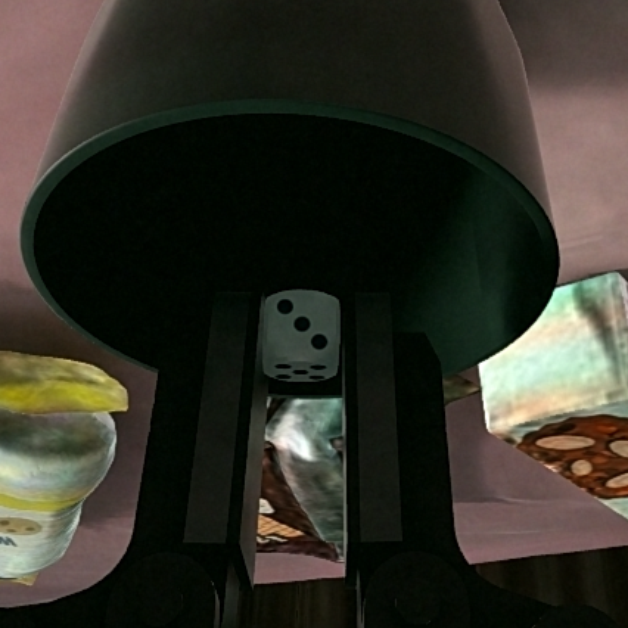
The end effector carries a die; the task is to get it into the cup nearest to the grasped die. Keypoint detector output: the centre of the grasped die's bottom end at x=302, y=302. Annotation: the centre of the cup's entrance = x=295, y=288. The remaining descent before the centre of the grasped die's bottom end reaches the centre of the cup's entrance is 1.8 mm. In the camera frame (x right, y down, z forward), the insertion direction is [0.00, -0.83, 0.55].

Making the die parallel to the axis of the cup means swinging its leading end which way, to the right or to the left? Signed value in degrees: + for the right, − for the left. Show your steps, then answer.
Leading end at x=302, y=302
10 mm back along its center line: x=300, y=367
If it were straight, that would be at x=299, y=362
The difference has a component of 1.9 px to the right
At about 7.06 px/mm, that's 1.9 / 7.06 = 0.3 mm
Its rear end leans asin(0.3 / 10) = 2° that way, so its leading end points to the left
=> 2
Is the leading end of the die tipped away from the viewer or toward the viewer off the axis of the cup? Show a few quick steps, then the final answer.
If it were straight, the die would be seen about 59° from end-on
It's seen about 69° from end-on
Its rear end leans 69 - 59 = 10° away from the viewer, so its leading end points toward the viewer
=> Toward
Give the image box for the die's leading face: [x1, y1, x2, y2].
[265, 287, 340, 315]
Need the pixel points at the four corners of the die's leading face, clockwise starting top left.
x=265, y=287, x=340, y=289, x=336, y=315, x=266, y=314
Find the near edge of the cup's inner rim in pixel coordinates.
x=304, y=114
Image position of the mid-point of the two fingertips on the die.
x=303, y=363
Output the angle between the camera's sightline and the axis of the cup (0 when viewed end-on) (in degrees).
58
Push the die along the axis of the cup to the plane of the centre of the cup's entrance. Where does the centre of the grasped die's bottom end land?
x=303, y=291
